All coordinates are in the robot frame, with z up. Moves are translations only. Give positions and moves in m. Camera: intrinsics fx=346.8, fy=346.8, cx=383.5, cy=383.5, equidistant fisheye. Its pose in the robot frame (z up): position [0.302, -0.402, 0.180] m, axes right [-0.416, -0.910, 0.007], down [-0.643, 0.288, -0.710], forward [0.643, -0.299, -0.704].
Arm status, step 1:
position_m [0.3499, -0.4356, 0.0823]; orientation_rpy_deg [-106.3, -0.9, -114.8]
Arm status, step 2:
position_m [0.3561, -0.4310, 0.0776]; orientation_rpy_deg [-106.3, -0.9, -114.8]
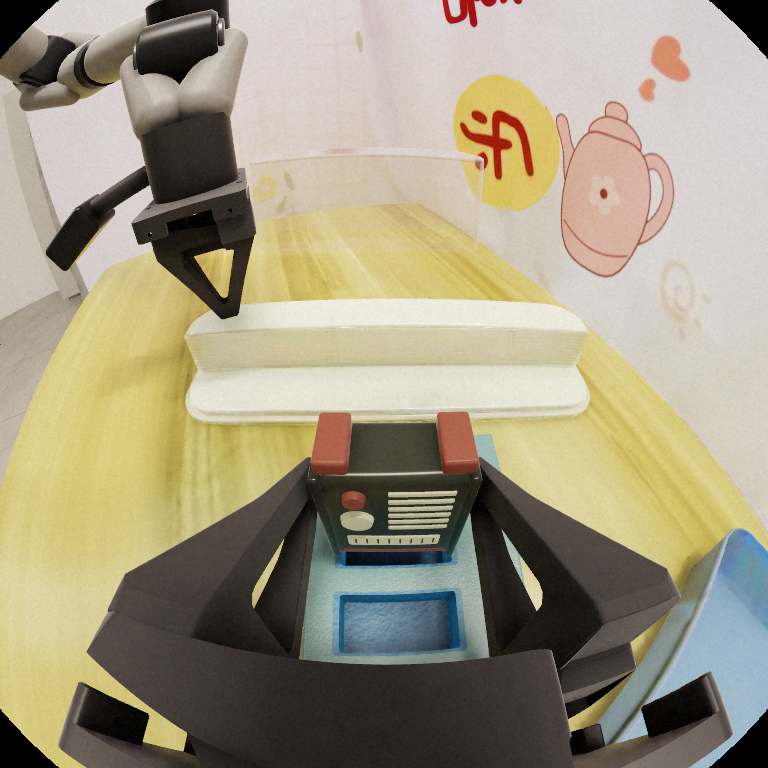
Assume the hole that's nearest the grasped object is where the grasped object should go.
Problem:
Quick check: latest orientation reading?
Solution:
[-106.3, -0.9, -114.8]
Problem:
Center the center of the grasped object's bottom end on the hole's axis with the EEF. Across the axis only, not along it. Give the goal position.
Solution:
[0.3566, -0.4330, 0.0776]
